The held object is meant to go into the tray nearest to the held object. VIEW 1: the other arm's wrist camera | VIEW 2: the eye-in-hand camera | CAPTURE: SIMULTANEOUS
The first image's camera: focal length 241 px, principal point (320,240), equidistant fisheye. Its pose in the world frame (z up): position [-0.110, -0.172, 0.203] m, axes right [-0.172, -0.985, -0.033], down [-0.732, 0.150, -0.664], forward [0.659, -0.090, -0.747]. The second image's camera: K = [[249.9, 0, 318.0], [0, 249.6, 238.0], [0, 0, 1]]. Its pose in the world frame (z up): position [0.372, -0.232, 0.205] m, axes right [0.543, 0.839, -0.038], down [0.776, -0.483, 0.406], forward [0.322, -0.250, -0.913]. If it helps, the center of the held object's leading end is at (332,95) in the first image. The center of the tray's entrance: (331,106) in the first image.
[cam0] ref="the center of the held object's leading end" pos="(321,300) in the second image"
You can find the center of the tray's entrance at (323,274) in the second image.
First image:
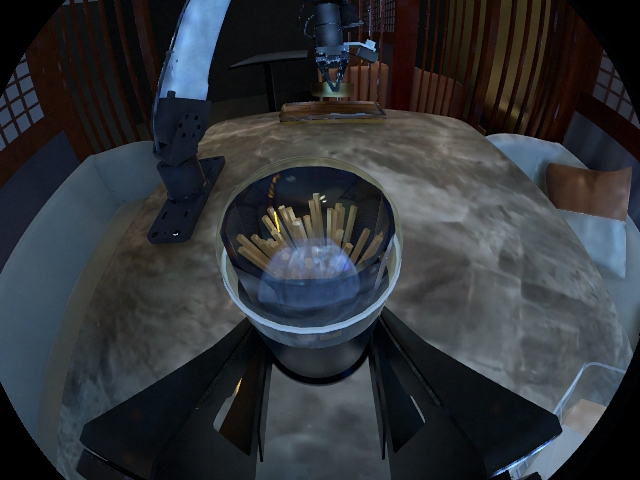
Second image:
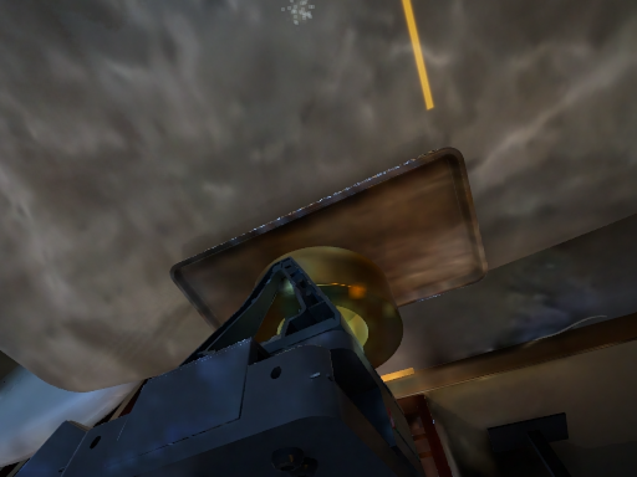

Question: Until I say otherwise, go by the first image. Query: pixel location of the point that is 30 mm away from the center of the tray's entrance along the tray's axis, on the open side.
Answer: (331,95)
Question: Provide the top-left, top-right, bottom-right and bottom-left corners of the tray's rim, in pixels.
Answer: (284,103), (375,101), (385,114), (279,116)
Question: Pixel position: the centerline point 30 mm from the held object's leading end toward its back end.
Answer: (332,83)
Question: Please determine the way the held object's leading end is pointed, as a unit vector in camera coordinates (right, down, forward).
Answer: [0.01, 0.78, 0.62]
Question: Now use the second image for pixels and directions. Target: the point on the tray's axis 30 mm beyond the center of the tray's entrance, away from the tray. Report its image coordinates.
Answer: (323,296)
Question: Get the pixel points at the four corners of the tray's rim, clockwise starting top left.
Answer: (169,272), (455,149), (484,276), (237,356)
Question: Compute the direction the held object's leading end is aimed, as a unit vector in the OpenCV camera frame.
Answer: [-0.01, -0.55, 0.83]
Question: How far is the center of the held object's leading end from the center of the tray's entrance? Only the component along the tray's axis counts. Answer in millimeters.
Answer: 29 mm
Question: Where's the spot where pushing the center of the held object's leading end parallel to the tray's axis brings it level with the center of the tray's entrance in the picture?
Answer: (322,278)
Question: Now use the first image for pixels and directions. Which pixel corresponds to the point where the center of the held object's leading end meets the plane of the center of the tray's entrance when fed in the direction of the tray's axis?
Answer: (332,106)
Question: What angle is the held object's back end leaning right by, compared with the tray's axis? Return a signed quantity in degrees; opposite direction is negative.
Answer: 1
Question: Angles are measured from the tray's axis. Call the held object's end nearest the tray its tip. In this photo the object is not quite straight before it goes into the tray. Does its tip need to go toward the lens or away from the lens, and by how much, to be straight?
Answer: Away from the lens, 10°
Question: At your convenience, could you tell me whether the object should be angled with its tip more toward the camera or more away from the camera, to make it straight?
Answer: Away
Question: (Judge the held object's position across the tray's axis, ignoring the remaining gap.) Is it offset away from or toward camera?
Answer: Away
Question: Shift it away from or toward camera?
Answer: Toward
